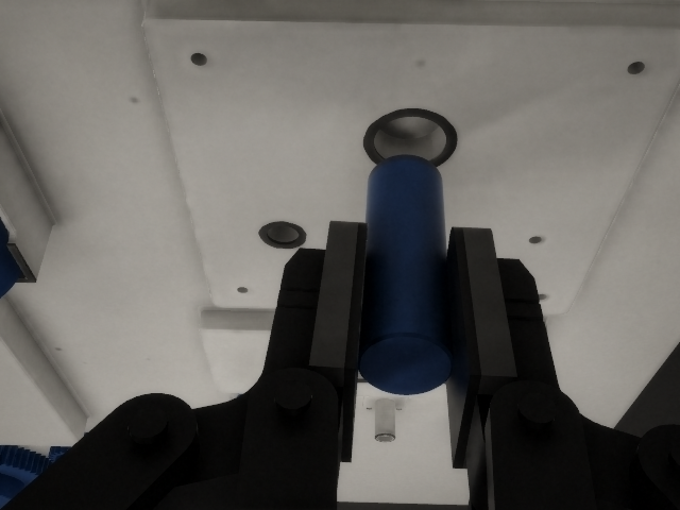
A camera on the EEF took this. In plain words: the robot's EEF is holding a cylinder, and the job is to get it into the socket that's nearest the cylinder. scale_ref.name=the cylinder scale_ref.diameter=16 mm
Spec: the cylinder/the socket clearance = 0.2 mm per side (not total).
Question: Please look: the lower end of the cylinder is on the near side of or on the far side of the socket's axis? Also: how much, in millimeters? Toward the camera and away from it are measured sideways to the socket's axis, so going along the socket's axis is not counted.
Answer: 5.8 mm to the near side

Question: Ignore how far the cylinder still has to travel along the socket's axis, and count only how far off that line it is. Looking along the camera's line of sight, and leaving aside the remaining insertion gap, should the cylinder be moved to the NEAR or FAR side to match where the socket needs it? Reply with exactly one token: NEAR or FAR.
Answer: FAR

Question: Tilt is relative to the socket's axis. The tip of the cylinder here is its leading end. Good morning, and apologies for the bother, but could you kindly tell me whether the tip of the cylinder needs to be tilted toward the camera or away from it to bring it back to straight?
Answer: Toward

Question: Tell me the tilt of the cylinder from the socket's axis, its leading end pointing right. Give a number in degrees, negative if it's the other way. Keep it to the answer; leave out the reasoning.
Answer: 0.9

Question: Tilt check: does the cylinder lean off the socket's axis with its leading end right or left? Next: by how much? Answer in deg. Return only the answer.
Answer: 0.9° right
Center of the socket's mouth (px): (410,142)
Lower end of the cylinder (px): (404,183)
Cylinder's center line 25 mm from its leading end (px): (404,263)
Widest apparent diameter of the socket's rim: 73 px
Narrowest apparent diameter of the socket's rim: 49 px
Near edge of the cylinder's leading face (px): (403,152)
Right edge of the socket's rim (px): (446,140)
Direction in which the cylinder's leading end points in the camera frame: [0.06, -0.67, 0.74]
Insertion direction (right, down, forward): [0.03, -0.82, 0.57]
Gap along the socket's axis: 17.3 mm
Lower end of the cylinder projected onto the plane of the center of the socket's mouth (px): (403,125)
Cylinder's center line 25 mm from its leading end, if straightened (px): (407,282)
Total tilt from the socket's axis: 13.2°
